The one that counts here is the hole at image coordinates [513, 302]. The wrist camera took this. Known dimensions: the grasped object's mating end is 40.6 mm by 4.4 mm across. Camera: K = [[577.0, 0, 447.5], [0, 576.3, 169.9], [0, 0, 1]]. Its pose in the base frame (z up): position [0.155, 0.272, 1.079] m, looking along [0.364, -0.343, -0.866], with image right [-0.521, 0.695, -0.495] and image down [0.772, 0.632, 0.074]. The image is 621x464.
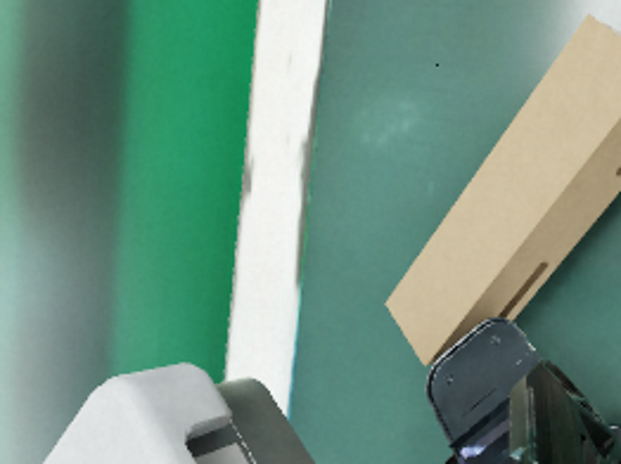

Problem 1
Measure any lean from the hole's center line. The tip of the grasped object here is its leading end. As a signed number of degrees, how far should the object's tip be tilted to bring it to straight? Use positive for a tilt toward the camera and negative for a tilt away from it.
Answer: +10°
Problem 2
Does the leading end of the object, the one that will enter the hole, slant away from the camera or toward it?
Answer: away
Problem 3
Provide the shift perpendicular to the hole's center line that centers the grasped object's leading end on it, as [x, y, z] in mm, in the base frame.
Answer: [-16.9, 4.9, -17.3]
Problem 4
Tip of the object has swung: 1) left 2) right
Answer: 2
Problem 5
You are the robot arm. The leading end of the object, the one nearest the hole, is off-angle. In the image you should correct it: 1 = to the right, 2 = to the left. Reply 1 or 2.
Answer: 2
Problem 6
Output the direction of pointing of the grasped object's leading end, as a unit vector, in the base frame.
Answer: [0.05, -0.90, -0.43]
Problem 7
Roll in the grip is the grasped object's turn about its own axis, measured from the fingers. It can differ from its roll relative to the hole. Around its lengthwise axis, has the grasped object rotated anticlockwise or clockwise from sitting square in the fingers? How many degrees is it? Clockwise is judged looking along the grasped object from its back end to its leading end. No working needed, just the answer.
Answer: clockwise, 15°
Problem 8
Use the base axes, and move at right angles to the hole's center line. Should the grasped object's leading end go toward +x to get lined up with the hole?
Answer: no
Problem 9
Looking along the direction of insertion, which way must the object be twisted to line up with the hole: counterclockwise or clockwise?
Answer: counterclockwise
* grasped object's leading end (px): (461, 342)
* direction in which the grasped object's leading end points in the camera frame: [-0.44, -0.56, 0.70]
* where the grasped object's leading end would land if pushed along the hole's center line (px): (458, 338)
